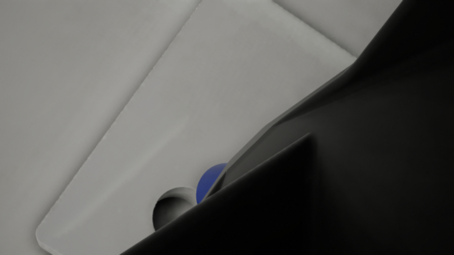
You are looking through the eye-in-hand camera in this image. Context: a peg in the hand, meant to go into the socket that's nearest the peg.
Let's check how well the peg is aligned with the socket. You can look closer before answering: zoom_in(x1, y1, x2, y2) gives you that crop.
zoom_in(110, 75, 290, 255)
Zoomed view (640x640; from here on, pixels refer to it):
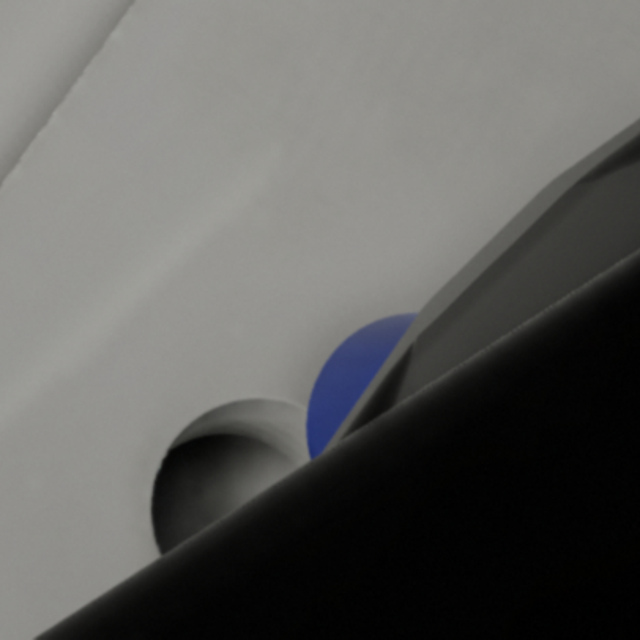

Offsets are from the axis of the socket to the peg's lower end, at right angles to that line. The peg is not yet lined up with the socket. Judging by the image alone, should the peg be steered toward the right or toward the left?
Toward the left

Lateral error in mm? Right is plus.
7.0 mm

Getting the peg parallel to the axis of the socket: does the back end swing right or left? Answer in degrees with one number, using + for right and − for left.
0.4

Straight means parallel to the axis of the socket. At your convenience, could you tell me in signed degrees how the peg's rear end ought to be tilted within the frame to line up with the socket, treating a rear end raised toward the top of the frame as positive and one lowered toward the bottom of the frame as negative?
+13.9°

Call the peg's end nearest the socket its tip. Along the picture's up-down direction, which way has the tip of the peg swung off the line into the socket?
Upward

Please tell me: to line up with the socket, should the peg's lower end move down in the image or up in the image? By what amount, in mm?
Down, 3.7 mm

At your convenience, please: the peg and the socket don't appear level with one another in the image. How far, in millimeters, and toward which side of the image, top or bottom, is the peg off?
Toward the top, 3.7 mm
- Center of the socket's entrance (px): (264, 508)
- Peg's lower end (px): (413, 425)
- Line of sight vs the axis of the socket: 16.0 deg
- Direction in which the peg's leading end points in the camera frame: [-0.29, 0.10, 0.95]
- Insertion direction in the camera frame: [-0.31, 0.33, 0.89]
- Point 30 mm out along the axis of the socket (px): (376, 429)
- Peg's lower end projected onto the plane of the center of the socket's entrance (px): (352, 466)
